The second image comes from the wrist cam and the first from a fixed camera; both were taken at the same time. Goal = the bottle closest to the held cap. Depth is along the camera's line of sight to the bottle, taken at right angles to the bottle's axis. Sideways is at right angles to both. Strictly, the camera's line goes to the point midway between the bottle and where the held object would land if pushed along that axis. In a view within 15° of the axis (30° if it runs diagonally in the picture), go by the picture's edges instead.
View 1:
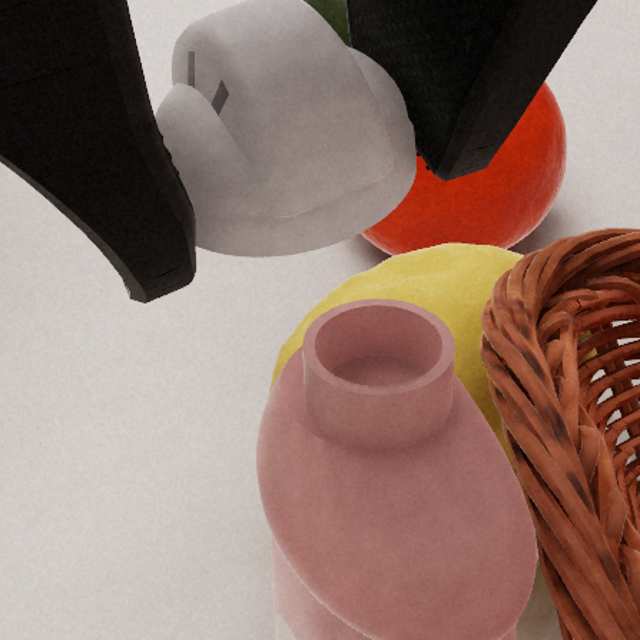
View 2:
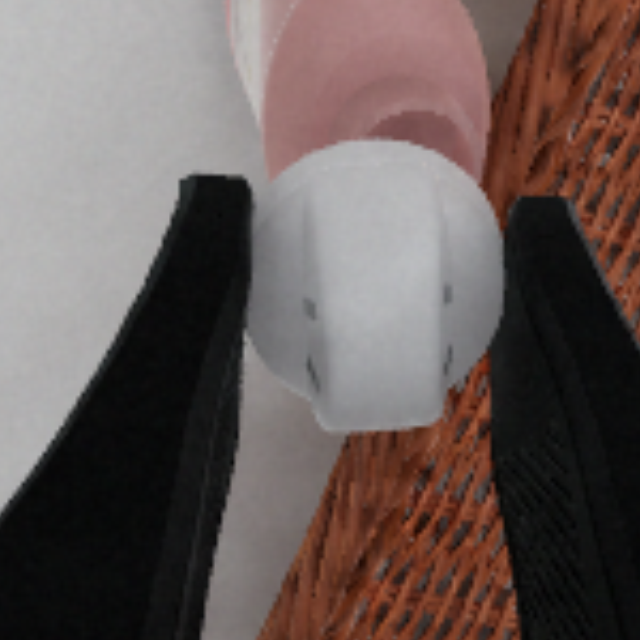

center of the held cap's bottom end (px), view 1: (285, 180)
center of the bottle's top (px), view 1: (377, 343)
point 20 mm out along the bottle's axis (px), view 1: (377, 206)
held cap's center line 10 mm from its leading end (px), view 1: (271, 99)
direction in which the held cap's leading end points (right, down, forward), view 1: [0.16, 0.74, 0.65]
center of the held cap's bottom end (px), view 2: (370, 257)
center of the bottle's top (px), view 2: (412, 169)
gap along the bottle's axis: 25.3 mm
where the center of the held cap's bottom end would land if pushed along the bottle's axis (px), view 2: (333, 160)
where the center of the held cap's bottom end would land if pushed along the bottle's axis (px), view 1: (297, 359)
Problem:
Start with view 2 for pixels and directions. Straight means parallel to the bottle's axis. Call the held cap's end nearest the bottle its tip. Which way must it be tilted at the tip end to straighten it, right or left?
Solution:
left
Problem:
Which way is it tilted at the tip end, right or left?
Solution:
right
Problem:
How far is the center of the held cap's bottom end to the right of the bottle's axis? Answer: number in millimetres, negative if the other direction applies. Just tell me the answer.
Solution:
-8.6
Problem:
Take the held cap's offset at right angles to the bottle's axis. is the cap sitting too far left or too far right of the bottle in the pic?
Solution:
too far left
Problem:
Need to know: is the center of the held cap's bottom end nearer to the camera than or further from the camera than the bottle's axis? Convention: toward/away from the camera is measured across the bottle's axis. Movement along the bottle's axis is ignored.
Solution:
nearer
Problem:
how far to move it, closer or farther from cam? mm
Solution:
farther, 5.8 mm
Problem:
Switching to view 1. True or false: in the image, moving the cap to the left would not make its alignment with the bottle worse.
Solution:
False
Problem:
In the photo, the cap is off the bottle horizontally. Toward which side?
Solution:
The left side
